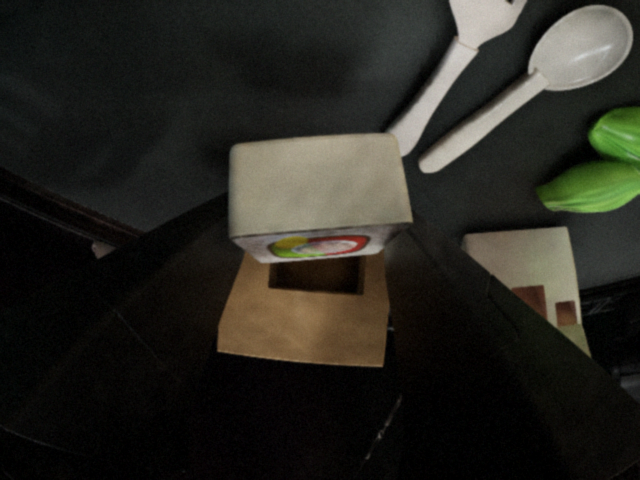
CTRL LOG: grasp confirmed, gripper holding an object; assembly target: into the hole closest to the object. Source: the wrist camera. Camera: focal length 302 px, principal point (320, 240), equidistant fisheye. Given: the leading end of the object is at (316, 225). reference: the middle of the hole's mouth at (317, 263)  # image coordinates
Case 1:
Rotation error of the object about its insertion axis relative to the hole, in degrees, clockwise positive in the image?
-9
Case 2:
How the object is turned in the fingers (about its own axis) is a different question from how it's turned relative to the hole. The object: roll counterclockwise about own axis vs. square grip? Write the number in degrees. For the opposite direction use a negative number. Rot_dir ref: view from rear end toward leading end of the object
+10
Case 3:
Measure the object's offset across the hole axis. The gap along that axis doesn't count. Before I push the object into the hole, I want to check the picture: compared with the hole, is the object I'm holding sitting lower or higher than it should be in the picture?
higher
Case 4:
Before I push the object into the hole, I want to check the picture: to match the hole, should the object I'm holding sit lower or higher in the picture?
lower
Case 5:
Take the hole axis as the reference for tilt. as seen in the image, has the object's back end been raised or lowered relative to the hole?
it's been raised.
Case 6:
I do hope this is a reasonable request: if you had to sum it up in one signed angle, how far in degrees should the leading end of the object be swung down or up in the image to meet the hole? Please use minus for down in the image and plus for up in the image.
+5°
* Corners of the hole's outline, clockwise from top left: (273, 231), (367, 239), (363, 296), (267, 288)
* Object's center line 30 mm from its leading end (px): (315, 190)
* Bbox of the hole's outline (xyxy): [267, 231, 367, 296]
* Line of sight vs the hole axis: 3 degrees
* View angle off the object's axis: 15 degrees
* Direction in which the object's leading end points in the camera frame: [-0.01, 0.21, 0.98]
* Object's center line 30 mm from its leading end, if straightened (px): (314, 201)
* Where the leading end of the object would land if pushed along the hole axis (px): (317, 237)
